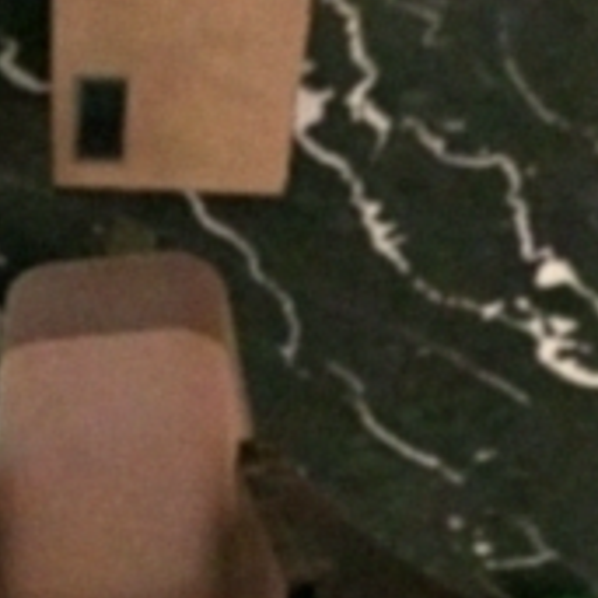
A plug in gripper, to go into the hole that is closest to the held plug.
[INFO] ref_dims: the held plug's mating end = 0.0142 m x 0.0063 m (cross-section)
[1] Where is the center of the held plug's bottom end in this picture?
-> (138, 258)
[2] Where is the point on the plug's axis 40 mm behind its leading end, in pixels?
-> (132, 514)
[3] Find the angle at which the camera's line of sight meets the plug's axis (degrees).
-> 49°
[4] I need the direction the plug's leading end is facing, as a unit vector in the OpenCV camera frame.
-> [0.03, -0.68, 0.73]
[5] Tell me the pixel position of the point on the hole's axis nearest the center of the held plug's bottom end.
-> (90, 258)
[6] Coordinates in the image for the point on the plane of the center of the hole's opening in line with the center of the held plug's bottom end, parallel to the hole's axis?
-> (141, 120)
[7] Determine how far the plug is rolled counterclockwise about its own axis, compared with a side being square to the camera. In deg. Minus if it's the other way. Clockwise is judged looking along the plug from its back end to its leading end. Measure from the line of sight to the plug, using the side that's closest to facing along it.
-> 11
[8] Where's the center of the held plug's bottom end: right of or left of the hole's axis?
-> right
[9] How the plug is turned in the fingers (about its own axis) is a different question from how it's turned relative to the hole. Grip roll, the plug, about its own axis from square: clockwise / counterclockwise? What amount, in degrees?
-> counterclockwise, 9°
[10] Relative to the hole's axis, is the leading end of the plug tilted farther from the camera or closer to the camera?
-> closer
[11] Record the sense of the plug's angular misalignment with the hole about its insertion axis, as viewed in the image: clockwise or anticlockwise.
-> anticlockwise
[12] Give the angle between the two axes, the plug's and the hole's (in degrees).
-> 8°
